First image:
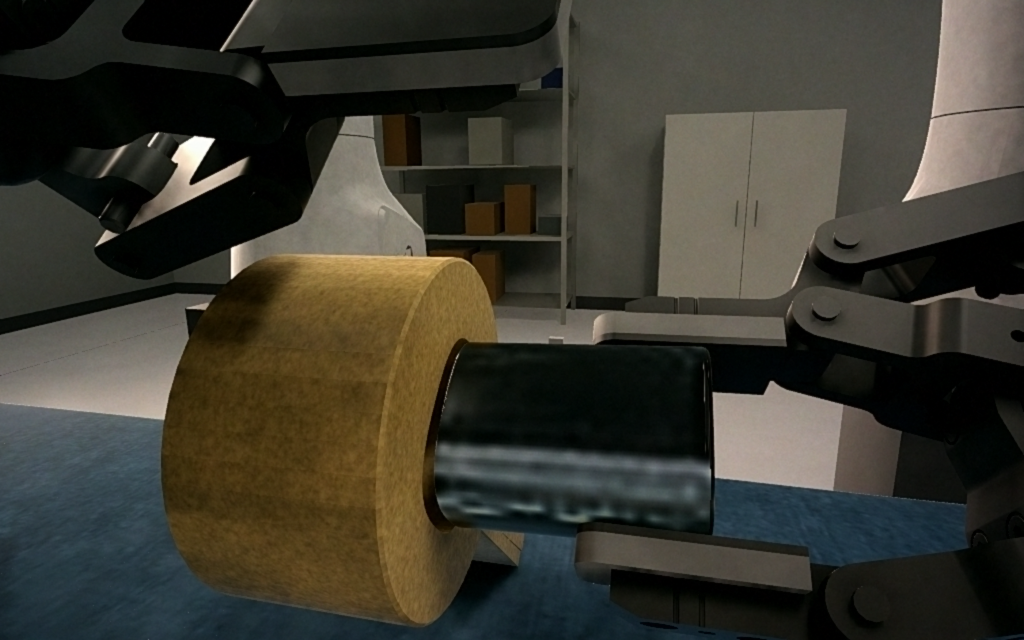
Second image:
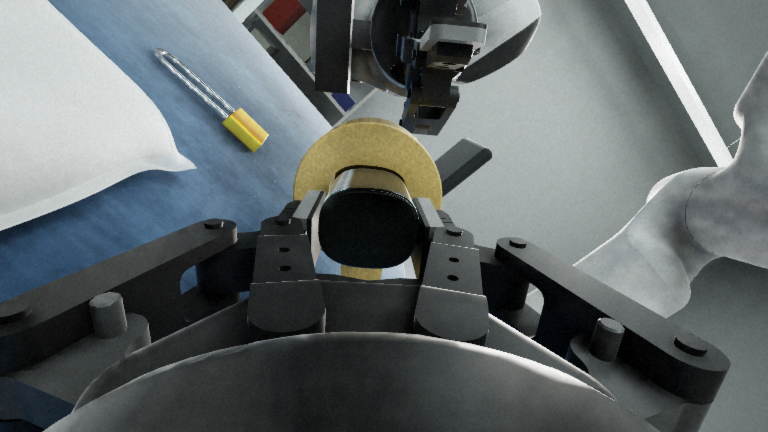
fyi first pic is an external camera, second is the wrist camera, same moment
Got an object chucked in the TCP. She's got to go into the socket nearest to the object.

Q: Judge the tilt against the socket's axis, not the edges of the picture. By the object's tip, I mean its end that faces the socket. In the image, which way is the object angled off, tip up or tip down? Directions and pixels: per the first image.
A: Tip down

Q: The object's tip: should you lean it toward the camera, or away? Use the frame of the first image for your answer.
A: toward
